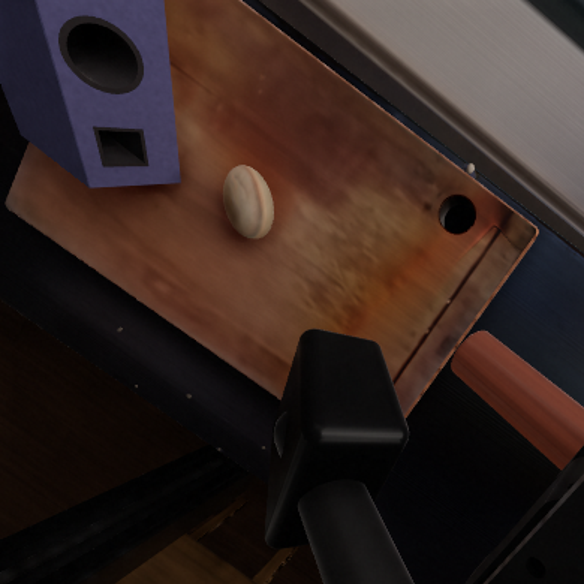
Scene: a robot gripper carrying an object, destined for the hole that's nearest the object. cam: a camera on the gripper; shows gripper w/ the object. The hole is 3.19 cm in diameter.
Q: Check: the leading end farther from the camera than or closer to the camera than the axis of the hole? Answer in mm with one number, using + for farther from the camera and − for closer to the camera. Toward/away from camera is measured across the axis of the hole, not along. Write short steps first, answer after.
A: Leading end at (469, 350), hole at (105, 58)
Gap along the axis ≈ 280.9 mm
Pushed straight in, it lands at (65, 24)
Its miss has a component of 51.8 px closer to the camera
Scale that way ≈ 2.78 px/mm
Offset = 51.8 / 2.78 = 18.6 mm
=> -18.6

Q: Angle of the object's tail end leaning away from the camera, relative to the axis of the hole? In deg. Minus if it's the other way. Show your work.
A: If it were straight, the object would be seen about 91° from end-on
It's seen about 65° from end-on
Its tail end leans 91 - 65 = 26° closer to the camera, so its leading end points farther from the camera
=> -26

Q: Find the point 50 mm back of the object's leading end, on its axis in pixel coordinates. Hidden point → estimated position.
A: (535, 406)

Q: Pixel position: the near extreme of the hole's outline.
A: (70, 30)

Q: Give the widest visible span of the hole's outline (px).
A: 81 px

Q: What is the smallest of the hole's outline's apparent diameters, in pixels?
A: 53 px

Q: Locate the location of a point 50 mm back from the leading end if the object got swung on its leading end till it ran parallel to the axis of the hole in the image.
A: (534, 403)

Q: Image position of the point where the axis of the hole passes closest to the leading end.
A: (468, 351)
